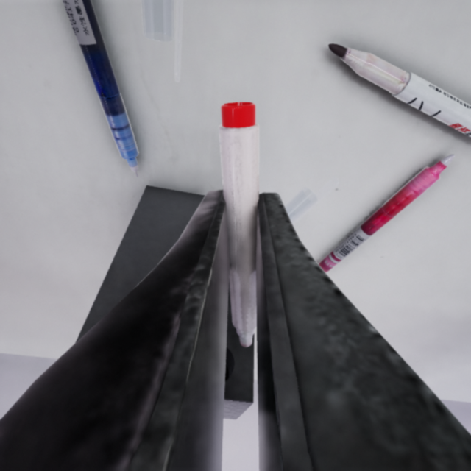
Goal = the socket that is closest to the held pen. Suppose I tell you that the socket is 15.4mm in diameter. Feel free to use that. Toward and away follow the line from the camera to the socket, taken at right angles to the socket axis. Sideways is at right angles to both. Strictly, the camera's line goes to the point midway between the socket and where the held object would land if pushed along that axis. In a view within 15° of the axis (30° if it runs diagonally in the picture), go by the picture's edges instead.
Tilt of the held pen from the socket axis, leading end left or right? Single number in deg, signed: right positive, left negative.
18
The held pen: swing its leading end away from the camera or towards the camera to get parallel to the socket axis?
Away
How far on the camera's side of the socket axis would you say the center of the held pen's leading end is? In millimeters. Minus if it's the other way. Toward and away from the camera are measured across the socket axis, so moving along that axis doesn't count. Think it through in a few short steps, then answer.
Leading end at (246, 343), socket at (215, 362)
Gap along the axis ≈ 11.4 mm
Pushed straight in, it lands at (240, 353)
Its miss has a component of 19.8 px away from the camera
Scale that way ≈ 2.49 px/mm
Offset = 19.8 / 2.49 = 8.0 mm
Answer: -8.0
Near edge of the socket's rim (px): (206, 381)
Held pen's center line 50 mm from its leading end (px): (242, 231)
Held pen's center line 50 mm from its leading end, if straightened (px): (285, 270)
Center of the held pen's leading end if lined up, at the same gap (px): (219, 352)
